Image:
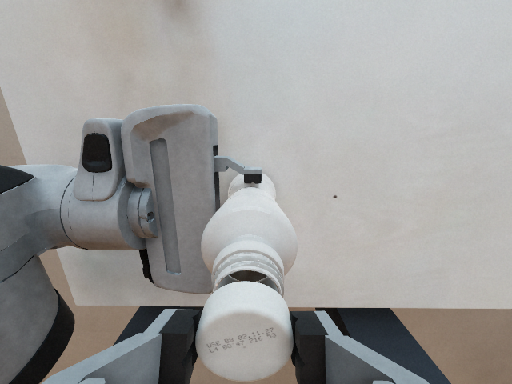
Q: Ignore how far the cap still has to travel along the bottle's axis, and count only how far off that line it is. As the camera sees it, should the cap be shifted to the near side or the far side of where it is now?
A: the near side

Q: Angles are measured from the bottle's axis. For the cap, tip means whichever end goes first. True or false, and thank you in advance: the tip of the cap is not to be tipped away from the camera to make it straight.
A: True
